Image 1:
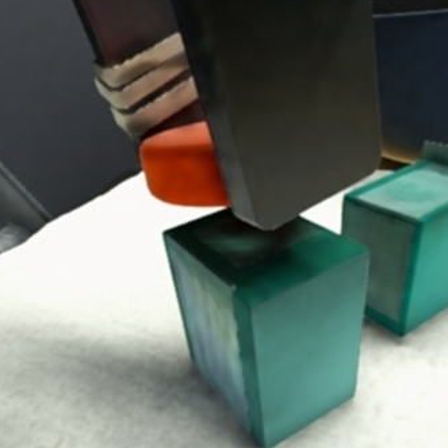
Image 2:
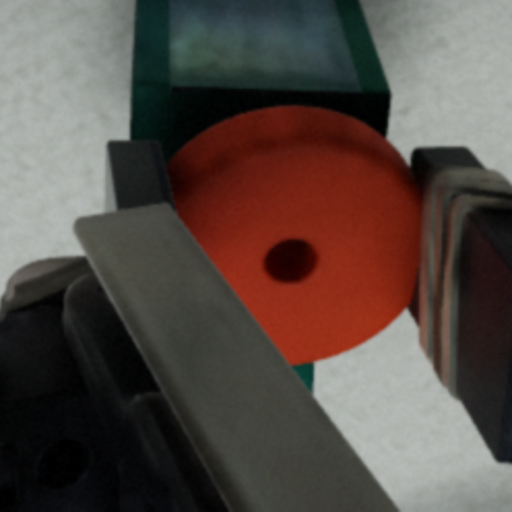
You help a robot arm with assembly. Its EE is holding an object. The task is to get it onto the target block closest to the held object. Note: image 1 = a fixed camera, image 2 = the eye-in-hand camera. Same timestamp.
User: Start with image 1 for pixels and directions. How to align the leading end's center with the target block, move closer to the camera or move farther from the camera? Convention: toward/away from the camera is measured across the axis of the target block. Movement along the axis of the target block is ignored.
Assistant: closer
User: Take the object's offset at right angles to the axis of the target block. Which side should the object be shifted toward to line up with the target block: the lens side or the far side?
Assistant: the lens side
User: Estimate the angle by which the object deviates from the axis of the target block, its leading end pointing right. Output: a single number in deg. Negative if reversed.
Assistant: +1
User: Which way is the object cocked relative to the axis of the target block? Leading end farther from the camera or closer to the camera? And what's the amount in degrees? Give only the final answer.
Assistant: 7° closer
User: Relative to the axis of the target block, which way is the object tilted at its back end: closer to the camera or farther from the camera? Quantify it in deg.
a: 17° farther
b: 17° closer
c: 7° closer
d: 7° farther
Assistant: d
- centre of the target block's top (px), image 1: (253, 234)
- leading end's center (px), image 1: (247, 179)
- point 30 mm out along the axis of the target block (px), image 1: (238, 55)
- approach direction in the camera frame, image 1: [0.13, 0.79, 0.60]
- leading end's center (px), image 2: (277, 218)
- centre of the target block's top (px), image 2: (256, 171)
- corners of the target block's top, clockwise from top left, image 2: (133, 83), (392, 92), (373, 256), (129, 245)
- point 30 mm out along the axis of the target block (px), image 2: (271, 302)
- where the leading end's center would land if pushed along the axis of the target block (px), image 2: (271, 178)
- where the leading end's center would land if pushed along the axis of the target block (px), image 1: (251, 229)
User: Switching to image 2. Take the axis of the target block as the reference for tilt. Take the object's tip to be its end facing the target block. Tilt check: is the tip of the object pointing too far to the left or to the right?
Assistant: left
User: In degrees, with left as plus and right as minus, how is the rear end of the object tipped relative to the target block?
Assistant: -6°
